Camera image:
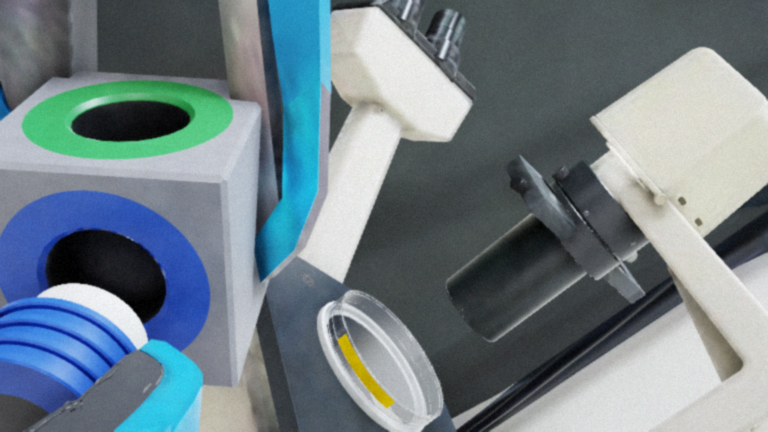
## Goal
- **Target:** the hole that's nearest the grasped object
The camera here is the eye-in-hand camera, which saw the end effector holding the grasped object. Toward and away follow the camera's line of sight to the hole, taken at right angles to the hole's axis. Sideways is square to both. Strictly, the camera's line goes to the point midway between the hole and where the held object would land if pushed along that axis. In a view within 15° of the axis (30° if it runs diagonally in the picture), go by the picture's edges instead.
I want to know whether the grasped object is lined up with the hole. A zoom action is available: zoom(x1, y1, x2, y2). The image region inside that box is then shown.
zoom(0, 132, 300, 432)
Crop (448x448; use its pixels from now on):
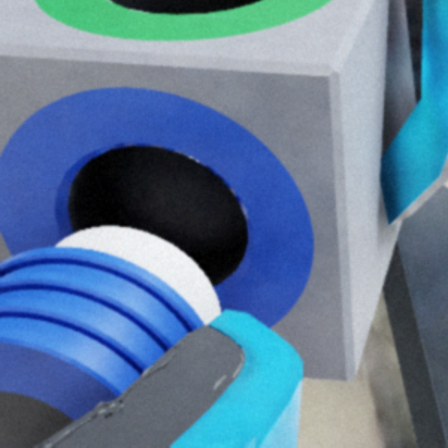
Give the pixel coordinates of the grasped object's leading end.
(132,303)
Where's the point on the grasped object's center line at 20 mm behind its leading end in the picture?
(80,375)
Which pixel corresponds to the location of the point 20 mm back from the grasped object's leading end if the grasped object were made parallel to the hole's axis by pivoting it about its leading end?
(86,382)
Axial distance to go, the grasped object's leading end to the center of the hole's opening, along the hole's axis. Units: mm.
15 mm
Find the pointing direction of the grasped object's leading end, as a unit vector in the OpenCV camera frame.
[0.08, -0.44, 0.90]
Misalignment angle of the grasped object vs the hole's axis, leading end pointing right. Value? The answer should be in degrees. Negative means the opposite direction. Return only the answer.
4
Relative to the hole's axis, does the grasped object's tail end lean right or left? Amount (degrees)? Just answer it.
4° left
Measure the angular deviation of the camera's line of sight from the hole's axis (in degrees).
40
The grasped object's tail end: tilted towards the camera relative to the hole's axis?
yes
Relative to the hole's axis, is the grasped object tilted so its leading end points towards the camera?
no
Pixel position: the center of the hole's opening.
(154,227)
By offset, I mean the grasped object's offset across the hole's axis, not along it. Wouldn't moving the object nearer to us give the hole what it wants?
Yes
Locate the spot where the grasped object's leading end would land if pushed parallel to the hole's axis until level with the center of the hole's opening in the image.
(162,251)
